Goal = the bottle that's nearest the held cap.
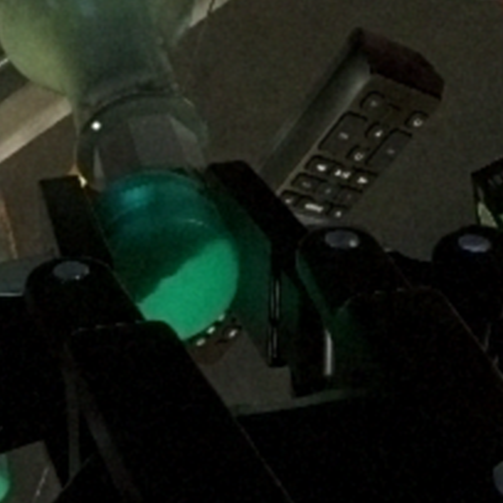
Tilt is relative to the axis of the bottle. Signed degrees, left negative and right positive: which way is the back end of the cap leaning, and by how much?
+4.0°
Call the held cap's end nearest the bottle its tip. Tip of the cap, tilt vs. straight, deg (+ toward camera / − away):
-18.4°
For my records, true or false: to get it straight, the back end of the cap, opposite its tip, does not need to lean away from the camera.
False
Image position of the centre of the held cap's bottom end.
(147, 235)
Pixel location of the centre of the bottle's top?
(159, 202)
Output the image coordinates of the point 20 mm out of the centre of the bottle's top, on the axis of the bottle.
(186, 285)
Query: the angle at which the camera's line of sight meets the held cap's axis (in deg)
31.0°
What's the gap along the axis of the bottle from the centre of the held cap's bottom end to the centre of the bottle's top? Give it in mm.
6.5 mm
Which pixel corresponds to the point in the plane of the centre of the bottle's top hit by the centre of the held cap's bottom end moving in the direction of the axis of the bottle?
(140, 209)
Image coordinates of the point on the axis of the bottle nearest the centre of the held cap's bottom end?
(168, 227)
